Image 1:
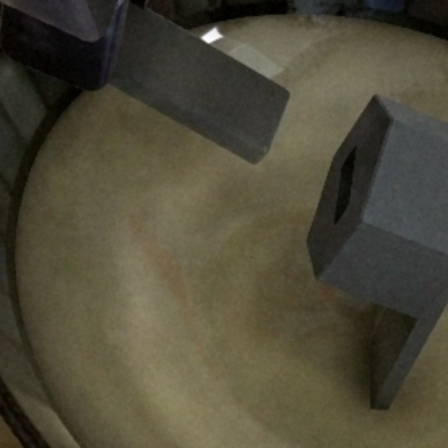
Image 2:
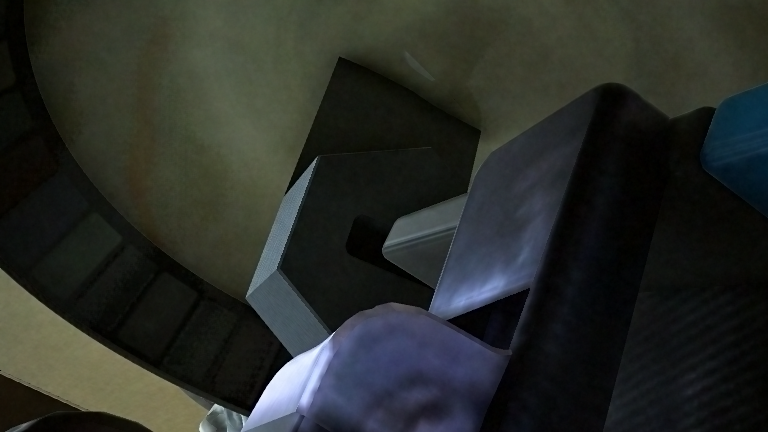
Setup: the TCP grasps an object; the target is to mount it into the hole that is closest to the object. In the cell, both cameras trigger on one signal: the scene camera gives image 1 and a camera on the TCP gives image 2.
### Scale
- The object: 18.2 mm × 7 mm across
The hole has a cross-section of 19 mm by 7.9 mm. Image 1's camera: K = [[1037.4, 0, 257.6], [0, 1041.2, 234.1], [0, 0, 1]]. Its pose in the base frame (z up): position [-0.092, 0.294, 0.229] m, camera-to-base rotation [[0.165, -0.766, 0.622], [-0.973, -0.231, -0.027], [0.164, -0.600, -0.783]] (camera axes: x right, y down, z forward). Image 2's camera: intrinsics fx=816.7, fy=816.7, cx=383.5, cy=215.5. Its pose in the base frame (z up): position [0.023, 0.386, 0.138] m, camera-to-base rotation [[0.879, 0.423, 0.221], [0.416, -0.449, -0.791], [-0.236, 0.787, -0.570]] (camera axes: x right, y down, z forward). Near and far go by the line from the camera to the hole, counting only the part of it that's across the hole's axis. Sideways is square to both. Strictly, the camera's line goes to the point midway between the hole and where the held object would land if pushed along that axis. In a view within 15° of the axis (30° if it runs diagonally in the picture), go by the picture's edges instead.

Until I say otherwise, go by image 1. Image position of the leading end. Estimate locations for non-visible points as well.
[275, 129]
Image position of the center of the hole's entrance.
[345, 184]
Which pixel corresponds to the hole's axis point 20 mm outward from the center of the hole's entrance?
[260, 151]
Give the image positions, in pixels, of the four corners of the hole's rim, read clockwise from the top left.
[356, 142], [348, 206], [333, 227], [341, 165]
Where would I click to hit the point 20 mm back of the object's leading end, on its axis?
[191, 81]
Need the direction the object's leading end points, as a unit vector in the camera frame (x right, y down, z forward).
[0.86, 0.47, 0.20]
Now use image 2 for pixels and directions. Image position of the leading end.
[435, 266]
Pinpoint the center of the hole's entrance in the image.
[399, 252]
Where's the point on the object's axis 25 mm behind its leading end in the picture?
[530, 245]
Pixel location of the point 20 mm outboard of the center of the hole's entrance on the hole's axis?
[449, 220]
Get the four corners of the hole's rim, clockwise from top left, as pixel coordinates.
[356, 211], [453, 253], [441, 293], [343, 252]
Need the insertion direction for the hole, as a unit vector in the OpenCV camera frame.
[-0.36, 0.28, 0.89]
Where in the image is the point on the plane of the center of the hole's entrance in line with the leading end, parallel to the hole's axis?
[387, 292]
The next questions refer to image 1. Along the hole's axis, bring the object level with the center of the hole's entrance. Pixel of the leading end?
[360, 163]
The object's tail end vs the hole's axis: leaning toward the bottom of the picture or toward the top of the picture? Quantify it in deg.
8 degrees up
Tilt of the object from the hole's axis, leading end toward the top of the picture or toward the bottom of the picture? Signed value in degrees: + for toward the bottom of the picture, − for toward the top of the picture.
8
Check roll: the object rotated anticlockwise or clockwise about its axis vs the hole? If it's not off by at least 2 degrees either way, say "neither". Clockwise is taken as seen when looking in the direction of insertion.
Clockwise
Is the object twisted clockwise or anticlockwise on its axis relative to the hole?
Clockwise
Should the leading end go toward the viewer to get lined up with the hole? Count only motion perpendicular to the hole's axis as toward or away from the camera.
No
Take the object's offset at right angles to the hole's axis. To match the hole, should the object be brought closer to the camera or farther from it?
Farther
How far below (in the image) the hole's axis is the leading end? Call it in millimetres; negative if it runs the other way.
-5.5
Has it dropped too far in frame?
No
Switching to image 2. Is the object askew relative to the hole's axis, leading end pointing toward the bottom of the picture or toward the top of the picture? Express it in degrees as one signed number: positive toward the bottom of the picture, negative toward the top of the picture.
-8
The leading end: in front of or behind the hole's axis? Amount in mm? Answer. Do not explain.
5.9 mm in front
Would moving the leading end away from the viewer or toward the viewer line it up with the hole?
Away
